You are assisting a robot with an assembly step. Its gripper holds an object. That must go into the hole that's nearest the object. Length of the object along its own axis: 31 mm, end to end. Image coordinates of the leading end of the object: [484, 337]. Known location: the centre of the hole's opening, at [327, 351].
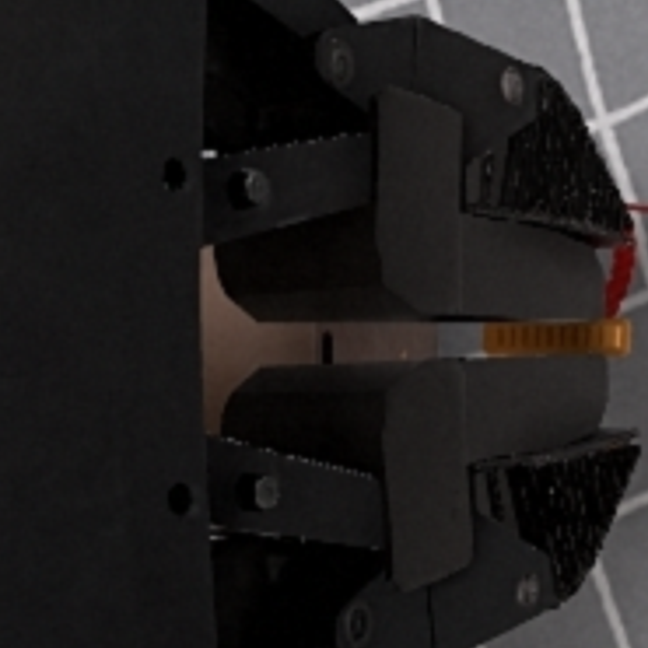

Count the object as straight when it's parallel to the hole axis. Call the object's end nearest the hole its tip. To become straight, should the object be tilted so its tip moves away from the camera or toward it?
It should be tilted so its tip moves toward the camera.
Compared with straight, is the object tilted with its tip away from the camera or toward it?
It's tilted with its tip away from the camera.
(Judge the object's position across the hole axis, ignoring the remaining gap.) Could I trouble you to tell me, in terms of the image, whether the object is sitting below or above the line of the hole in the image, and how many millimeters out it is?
Above, 2.7 mm
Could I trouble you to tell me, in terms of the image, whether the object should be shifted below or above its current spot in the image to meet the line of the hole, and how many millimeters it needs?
Below, 2.7 mm
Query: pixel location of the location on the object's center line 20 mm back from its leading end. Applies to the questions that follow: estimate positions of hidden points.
[577, 337]
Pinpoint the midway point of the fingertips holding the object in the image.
[583, 337]
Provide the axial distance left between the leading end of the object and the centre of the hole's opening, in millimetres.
34.0
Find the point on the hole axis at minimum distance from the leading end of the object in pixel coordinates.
[484, 351]
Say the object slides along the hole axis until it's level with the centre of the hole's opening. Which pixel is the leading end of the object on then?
[327, 338]
